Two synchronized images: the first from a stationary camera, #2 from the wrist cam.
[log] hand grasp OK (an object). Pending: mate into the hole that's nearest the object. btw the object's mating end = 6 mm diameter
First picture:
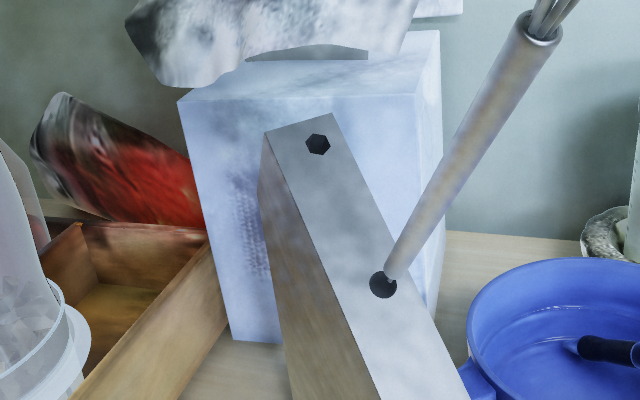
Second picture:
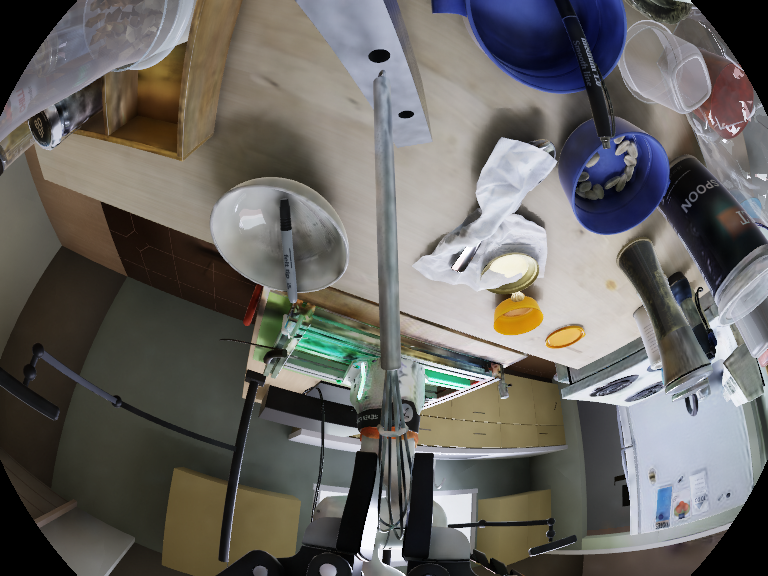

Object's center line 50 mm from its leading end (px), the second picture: [386, 198]
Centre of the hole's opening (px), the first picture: [383, 284]
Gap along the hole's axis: 8.3 mm
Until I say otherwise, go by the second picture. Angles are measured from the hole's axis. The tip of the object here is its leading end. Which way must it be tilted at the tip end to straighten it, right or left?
left
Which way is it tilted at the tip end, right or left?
right
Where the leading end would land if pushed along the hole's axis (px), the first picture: [383, 284]
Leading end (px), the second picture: [381, 71]
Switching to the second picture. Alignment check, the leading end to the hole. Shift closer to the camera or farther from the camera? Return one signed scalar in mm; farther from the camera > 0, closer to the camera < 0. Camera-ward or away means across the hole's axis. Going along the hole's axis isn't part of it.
0.1
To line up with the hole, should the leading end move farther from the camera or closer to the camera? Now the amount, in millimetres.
Farther, 0.1 mm
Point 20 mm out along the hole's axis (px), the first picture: [401, 262]
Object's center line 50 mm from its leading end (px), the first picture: [437, 197]
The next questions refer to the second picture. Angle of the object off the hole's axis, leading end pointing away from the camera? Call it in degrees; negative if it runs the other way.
2
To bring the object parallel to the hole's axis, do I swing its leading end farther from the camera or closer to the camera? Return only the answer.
Closer
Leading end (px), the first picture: [390, 275]
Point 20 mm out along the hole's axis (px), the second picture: [384, 95]
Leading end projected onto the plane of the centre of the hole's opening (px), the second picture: [379, 55]
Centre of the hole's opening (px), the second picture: [379, 56]
